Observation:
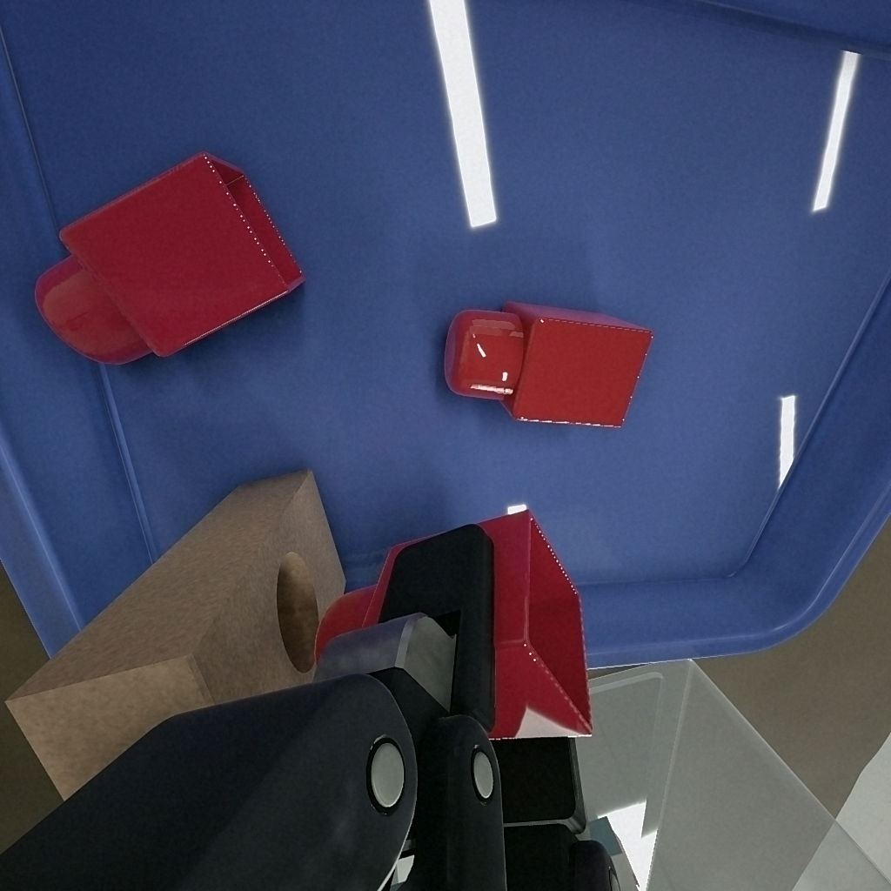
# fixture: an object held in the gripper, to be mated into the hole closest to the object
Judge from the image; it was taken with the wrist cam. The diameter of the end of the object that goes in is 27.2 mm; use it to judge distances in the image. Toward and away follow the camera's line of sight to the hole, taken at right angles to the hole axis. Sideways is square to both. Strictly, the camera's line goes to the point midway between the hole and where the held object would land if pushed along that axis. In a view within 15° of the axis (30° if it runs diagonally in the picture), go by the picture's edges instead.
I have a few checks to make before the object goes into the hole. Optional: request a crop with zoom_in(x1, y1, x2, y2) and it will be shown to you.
zoom_in(200, 491, 600, 891)
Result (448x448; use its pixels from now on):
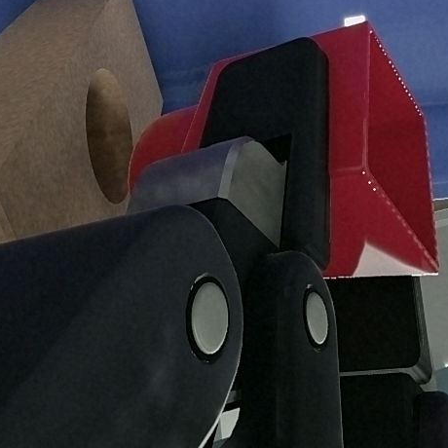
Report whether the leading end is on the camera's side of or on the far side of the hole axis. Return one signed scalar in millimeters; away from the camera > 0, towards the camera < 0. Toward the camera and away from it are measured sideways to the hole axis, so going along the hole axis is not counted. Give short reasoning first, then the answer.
Leading end at (162,176), hole at (111,133)
Gap along the axis ≈ 12.0 mm
Pushed straight in, it lands at (109,189)
Its miss has a component of 8.3 px towards the camera
Scale that way ≈ 1.51 px/mm
Offset = 8.3 / 1.51 = 5.5 mm
Answer: -5.5
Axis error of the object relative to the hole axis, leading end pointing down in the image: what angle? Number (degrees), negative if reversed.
-2
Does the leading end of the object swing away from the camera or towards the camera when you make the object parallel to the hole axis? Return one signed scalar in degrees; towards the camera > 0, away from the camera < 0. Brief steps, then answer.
If it were straight, the object would be seen about 76° from end-on
It's seen about 47° from end-on
Its back end leans 76 - 47 = 29° towards the camera, so its leading end points away from the camera
Answer: 29
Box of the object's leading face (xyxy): [123, 122, 195, 236]
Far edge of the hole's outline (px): (131,131)
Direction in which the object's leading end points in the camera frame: [-0.85, 0.32, 0.41]
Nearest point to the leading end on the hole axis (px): (160,121)
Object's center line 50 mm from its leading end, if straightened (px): (371,122)
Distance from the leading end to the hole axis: 13.4 mm
